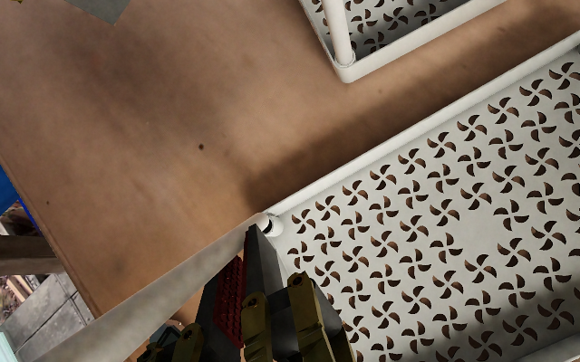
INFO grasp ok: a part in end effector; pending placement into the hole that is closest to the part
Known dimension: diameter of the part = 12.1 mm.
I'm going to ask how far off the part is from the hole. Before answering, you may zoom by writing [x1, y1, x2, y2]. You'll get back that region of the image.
[210, 180, 310, 280]
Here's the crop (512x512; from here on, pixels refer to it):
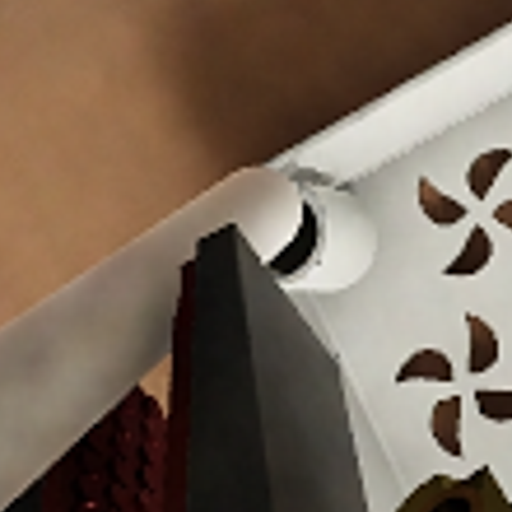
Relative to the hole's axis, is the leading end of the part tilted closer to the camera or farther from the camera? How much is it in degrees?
Farther, 9.5°
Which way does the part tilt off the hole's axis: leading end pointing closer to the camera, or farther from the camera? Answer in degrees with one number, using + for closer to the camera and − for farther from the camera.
-9.5
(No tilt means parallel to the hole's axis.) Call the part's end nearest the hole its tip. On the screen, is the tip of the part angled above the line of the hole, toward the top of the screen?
Yes
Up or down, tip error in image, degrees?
Up 11.7°
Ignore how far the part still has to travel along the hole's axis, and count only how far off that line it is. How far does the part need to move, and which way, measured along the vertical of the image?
3.0 mm toward the bottom
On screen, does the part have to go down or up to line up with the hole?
Down
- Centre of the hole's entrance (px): (276, 232)
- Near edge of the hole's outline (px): (316, 238)
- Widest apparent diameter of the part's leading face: 88 px
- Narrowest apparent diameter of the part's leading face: 84 px
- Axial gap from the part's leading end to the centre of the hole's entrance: 0.0136 m
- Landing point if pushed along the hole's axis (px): (291, 214)
